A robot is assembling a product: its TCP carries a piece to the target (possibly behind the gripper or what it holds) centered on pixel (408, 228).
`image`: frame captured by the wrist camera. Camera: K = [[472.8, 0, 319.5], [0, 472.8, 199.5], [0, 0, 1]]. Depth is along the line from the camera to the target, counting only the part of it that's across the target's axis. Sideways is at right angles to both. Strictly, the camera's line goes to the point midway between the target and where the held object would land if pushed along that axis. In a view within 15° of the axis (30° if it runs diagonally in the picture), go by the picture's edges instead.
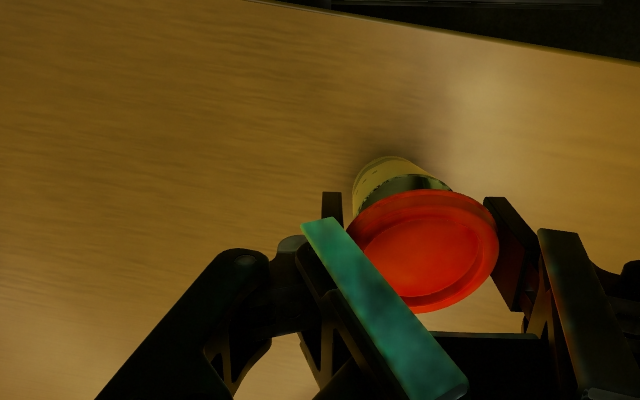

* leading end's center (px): x=416, y=249
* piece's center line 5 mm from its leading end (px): x=419, y=260
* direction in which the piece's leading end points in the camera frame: [-0.01, -0.61, 0.79]
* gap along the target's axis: 34.4 mm
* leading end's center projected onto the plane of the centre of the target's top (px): x=403, y=216
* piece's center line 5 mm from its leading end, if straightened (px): x=418, y=255
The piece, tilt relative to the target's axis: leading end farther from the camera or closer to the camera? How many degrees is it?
closer, 21°
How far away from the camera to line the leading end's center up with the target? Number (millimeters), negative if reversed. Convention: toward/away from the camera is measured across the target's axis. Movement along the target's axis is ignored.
5.4
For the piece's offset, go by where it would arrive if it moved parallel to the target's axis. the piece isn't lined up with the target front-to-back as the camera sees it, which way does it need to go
back, away from the camera
